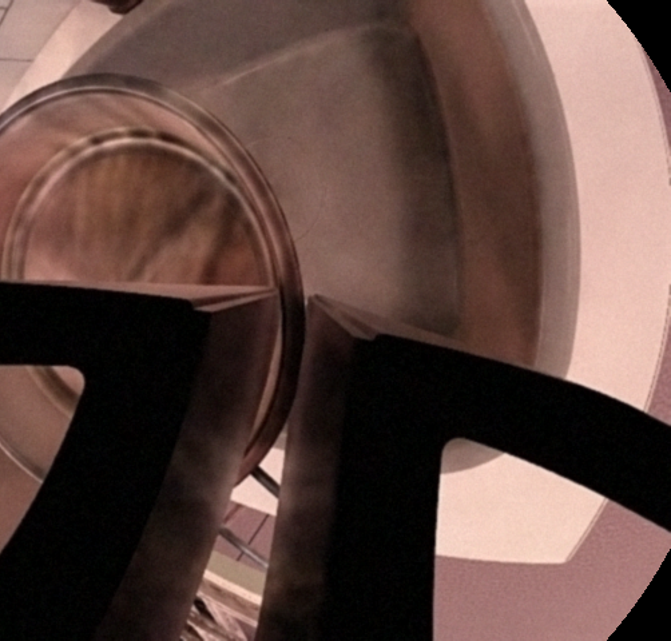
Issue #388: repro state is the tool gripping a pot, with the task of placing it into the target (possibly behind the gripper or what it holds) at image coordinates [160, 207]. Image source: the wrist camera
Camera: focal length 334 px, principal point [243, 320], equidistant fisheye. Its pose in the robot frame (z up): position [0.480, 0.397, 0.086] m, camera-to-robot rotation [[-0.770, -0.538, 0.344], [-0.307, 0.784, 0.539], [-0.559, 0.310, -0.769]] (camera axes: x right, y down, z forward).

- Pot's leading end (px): [120, 296]
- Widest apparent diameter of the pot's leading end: 298 px
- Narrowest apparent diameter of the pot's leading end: 258 px
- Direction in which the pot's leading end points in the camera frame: [0.19, -0.24, 0.95]
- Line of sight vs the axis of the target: 48°
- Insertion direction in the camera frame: [0.56, -0.31, 0.77]
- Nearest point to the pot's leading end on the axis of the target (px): [85, 217]
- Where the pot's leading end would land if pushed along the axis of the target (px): [193, 272]
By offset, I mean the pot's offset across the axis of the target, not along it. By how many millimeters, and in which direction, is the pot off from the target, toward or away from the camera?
10.7 mm toward the camera
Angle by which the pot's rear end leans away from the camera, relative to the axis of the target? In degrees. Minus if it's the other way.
-24
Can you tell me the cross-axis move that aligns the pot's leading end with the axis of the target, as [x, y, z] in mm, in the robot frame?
[22.0, -14.7, 0.0]
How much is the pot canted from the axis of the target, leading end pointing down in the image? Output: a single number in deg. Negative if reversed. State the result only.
+3
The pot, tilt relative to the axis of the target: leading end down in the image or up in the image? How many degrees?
Down, 3°
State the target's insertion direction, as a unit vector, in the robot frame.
[0.00, 0.00, -1.00]
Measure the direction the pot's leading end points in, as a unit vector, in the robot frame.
[0.31, 0.26, -0.91]
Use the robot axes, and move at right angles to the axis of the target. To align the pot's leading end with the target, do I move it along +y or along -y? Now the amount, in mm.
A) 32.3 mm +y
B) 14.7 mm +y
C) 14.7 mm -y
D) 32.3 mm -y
C
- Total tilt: 24°
